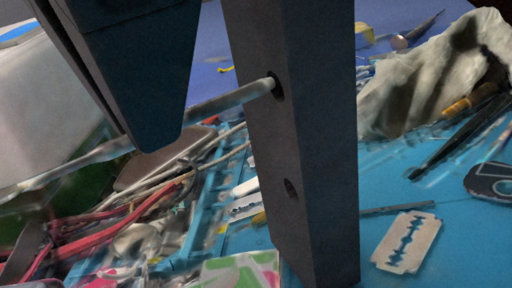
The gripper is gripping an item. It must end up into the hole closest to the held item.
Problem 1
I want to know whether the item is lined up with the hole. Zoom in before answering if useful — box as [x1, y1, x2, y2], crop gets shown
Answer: [160, 20, 290, 150]
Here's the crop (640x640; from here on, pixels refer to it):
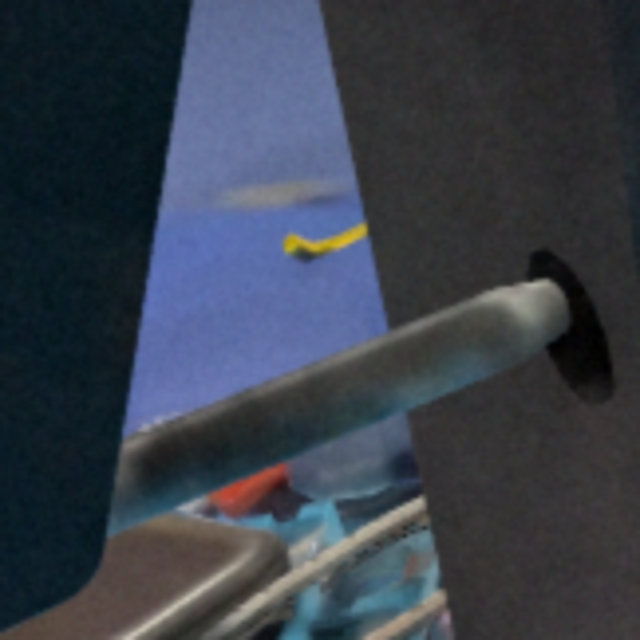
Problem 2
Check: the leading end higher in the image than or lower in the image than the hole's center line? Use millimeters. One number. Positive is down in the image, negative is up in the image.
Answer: -1.7
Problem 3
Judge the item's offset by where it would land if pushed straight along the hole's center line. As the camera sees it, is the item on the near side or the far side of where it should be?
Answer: the near side
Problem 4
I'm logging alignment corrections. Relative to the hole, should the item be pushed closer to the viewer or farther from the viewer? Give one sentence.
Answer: It should be pushed farther from the viewer.
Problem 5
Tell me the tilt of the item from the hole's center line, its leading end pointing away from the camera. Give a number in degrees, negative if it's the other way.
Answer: 12.1
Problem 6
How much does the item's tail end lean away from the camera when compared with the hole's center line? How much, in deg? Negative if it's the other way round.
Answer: -12.1
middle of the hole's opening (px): (570, 329)
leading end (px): (553, 305)
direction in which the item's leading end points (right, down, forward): [0.78, -0.41, 0.47]
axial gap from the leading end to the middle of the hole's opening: 1.0 mm
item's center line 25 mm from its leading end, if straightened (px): (173, 466)
